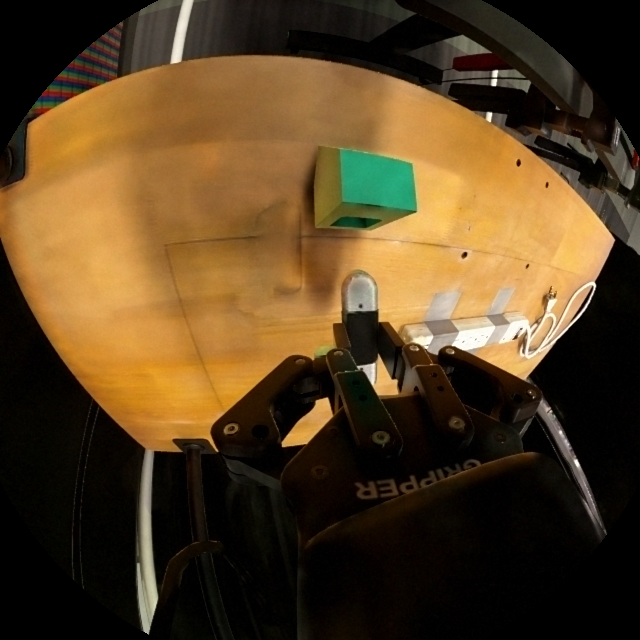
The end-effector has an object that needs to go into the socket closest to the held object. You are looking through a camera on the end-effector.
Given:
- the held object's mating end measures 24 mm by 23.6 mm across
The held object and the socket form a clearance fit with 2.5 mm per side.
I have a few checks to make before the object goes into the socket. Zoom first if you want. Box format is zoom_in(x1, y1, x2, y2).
zoom_in(190, 200, 460, 470)
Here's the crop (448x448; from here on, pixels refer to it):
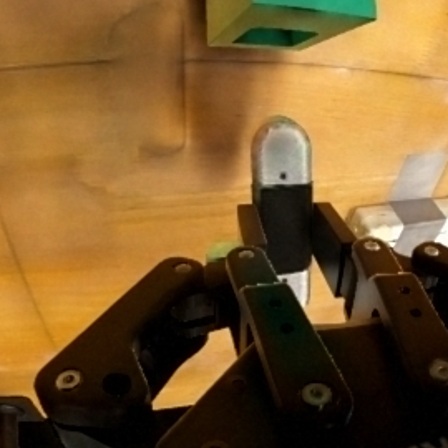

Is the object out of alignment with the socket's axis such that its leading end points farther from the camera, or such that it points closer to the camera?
Closer

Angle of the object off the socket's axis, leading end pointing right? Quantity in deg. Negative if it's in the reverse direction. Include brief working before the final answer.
Leading end at [278, 117]
50 mm back along its center line: [281, 234]
If it were straight, that would be at [278, 239]
The difference has a component of 3.2 px right
At about 2.37 px/mm, that's 3.2 / 2.37 = 1.4 mm
Its rear end leans asin(1.4 / 50) = 2° that way, so its leading end points left
So: -2

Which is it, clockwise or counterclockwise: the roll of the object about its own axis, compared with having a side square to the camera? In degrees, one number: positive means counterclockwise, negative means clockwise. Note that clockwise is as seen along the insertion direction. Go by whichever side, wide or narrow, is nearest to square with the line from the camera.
-4

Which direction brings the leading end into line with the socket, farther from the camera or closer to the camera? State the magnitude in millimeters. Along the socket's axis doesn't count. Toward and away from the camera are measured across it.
Can't tell exactly from this view: probably between 10.0 mm closer and 3.0 mm farther. A closer look or another angle would help.

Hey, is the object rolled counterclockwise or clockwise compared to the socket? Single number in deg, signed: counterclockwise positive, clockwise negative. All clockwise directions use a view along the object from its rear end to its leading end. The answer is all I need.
18
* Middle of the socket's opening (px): [274, 37]
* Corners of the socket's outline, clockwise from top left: [230, 43], [252, 26], [323, 32], [292, 47]
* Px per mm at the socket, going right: 2.5
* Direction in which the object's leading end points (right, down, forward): [-0.07, -0.96, -0.28]
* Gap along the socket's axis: 32.4 mm
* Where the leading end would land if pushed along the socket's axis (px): [275, 37]
